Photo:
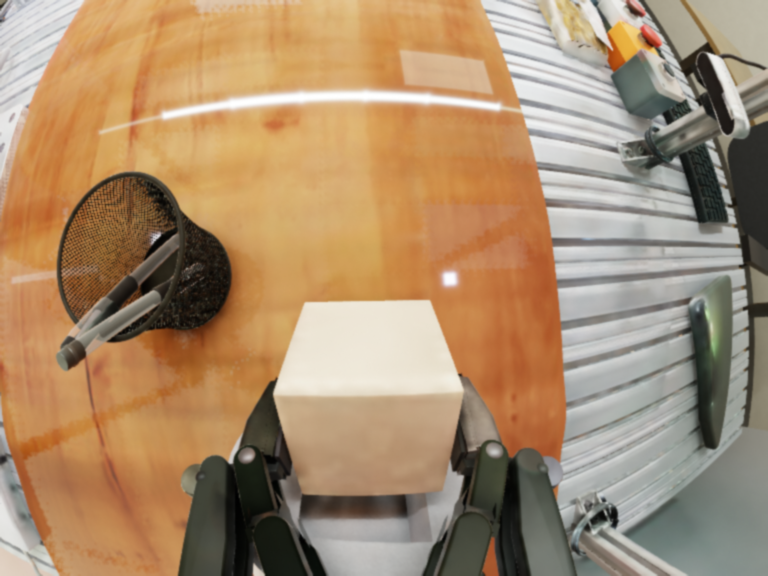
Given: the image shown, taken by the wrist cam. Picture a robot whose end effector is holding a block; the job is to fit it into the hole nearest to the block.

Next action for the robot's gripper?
Swing the block's back end 13° right, pivoting on its leading end. Move the block 4.1 mm right and 12.2 mm towards the camera. Then guide it straight in.

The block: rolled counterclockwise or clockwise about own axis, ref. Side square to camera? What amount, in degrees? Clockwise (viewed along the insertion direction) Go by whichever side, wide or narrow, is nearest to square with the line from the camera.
0°
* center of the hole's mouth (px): (365, 481)
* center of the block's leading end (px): (371, 440)
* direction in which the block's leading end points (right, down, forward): [0.00, 0.91, 0.41]
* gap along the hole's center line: 18.5 mm
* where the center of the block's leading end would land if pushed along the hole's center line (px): (364, 460)
